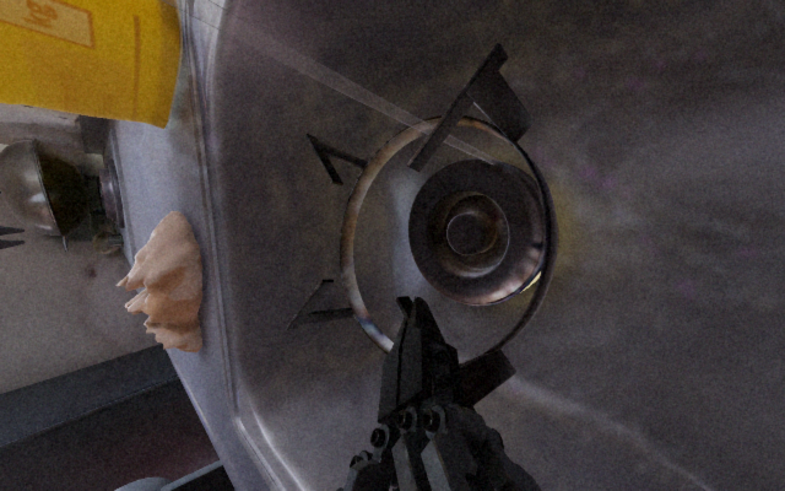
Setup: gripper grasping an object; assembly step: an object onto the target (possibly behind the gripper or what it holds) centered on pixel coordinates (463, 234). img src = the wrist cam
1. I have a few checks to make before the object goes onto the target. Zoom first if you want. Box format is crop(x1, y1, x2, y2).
crop(260, 20, 680, 440)
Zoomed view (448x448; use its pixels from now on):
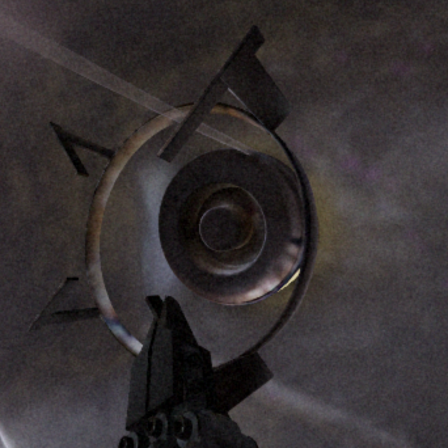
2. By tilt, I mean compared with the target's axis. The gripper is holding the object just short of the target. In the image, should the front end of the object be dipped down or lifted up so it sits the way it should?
up
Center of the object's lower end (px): (175, 236)
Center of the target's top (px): (216, 229)
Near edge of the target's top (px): (281, 216)
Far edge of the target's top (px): (168, 239)
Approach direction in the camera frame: [0.67, -0.13, 0.73]
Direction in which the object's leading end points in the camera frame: [0.68, 0.09, 0.73]
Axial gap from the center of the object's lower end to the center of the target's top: 64.1 mm
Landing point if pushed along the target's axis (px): (217, 228)
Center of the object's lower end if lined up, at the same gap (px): (175, 237)
